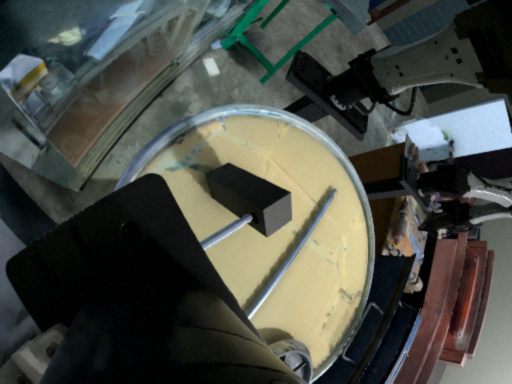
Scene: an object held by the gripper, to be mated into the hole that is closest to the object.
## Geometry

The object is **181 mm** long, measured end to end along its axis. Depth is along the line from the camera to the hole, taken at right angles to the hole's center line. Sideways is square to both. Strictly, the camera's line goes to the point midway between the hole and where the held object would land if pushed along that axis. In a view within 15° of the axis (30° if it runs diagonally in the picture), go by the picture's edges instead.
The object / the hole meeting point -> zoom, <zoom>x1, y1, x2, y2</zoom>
<zoom>190, 180, 290, 280</zoom>
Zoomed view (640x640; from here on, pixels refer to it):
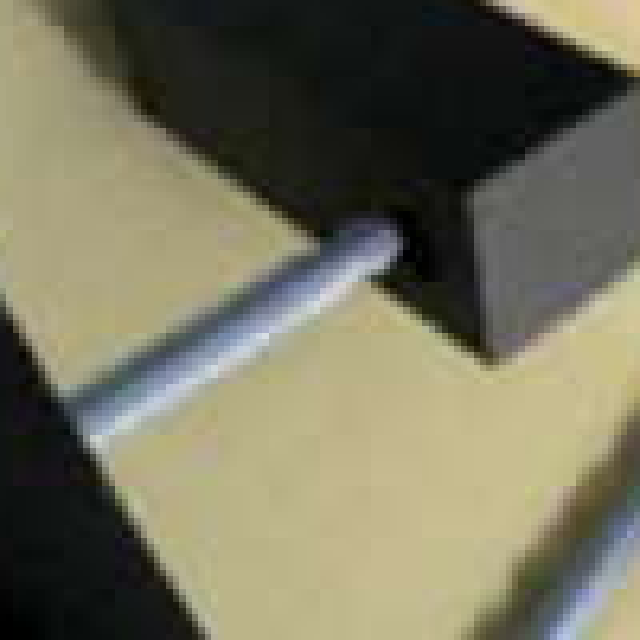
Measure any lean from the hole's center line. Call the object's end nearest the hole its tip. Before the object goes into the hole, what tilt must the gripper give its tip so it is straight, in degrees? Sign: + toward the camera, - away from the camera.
-6.6°
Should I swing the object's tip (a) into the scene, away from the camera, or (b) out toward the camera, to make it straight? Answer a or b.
a
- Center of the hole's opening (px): (410, 241)
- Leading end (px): (388, 232)
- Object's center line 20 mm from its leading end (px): (250, 319)
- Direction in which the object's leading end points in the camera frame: [0.79, -0.47, 0.39]
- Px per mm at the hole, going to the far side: 3.5
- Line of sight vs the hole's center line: 64.4 deg
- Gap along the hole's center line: 3 mm
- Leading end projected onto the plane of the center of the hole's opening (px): (408, 220)
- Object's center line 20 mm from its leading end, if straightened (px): (254, 316)
